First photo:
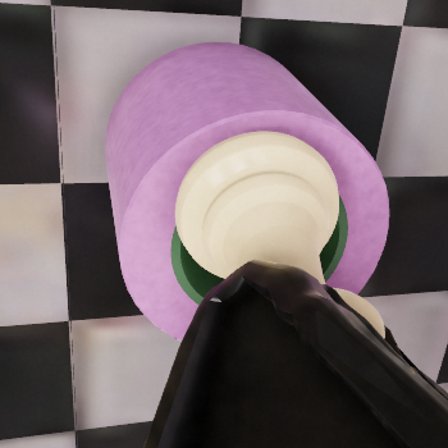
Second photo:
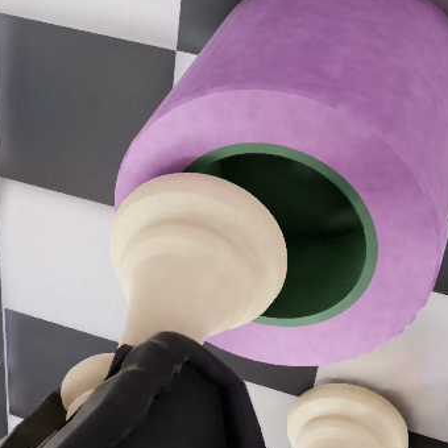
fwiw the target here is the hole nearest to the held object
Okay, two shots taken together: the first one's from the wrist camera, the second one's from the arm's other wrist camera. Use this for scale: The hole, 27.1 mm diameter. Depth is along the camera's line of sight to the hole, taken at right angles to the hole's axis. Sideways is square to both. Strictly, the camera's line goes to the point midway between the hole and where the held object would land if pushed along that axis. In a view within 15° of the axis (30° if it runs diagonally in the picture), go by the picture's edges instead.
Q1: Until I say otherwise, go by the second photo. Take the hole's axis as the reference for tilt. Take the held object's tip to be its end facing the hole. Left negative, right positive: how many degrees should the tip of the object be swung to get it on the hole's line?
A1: 4°
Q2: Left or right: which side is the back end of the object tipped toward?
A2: Right
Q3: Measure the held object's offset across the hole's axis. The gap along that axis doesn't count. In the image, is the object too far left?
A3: Yes
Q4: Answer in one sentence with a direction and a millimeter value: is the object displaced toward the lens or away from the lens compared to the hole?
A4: It is displaced 4.8 mm away from the lens.
